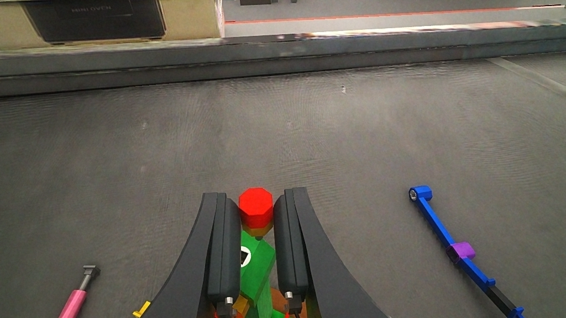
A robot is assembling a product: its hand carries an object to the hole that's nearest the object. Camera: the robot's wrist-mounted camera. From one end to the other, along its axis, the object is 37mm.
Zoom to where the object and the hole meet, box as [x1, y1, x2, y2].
[200, 180, 300, 280]
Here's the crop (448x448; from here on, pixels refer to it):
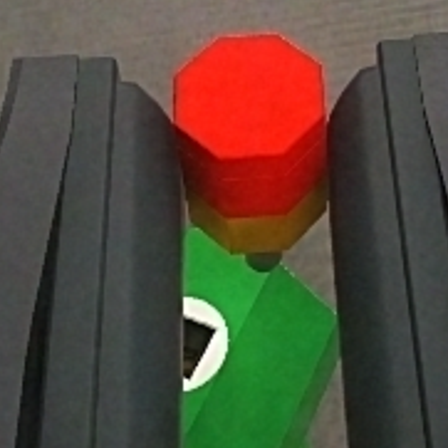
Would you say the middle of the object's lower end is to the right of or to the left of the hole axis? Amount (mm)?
12.6 mm right
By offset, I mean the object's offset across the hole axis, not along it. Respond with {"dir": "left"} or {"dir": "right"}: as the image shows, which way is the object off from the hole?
{"dir": "right"}
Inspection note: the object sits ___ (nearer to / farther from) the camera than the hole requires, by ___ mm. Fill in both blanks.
Farther from, 3.6 mm
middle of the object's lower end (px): (263, 260)
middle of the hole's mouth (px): (178, 343)
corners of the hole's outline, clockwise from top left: (168, 311), (213, 330), (188, 376), (143, 356)
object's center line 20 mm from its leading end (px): (256, 177)
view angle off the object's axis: 28 deg
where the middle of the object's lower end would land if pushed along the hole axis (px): (268, 297)
